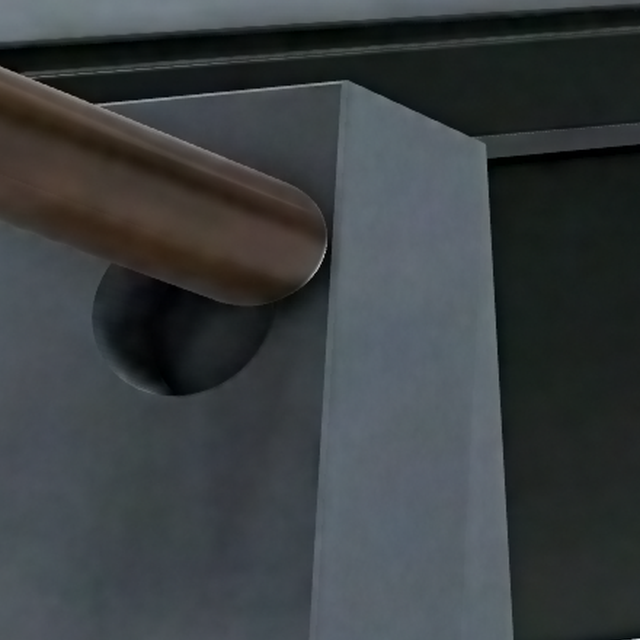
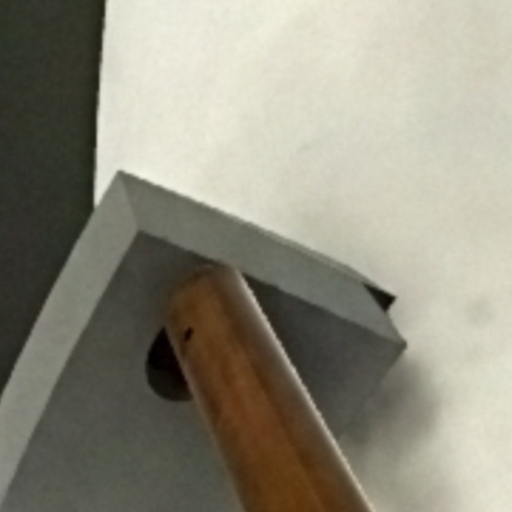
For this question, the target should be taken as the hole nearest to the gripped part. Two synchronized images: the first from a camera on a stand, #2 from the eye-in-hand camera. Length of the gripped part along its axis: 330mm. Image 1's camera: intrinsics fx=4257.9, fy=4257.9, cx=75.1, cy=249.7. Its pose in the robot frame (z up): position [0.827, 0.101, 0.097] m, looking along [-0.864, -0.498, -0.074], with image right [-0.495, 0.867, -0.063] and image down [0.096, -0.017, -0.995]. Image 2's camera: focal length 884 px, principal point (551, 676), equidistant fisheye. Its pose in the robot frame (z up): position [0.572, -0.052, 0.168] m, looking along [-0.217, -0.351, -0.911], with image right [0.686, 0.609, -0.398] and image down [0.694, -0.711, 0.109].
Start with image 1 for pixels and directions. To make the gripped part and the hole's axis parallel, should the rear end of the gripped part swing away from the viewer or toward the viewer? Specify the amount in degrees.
1° away
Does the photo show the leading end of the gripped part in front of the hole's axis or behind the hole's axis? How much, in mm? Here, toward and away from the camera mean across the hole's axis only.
8 mm in front
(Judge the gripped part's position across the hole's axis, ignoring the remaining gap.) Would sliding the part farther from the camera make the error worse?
No
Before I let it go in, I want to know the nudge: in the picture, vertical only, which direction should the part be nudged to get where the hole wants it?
Down
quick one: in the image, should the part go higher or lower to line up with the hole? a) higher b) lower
b
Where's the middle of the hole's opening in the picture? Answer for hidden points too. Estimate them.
(181, 308)
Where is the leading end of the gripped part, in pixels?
(264, 246)
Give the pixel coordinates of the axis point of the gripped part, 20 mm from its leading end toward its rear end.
(154, 204)
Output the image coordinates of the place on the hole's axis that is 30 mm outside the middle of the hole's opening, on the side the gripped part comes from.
(5, 246)
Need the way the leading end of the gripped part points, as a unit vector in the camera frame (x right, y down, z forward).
[0.55, 0.20, 0.81]
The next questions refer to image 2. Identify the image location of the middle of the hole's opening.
(196, 352)
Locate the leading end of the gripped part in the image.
(201, 300)
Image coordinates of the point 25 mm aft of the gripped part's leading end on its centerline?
(239, 375)
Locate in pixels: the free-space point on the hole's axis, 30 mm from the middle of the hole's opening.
(237, 452)
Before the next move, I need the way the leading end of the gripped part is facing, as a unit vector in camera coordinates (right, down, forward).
[-0.50, -0.75, 0.44]
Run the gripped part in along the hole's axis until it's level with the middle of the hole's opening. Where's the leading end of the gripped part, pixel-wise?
(200, 296)
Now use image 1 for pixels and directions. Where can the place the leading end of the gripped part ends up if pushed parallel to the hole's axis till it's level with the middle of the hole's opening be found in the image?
(272, 249)
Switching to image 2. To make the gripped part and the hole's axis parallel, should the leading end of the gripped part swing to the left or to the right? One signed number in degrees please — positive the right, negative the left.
1
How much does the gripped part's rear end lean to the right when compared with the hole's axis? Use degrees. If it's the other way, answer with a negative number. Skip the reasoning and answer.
1
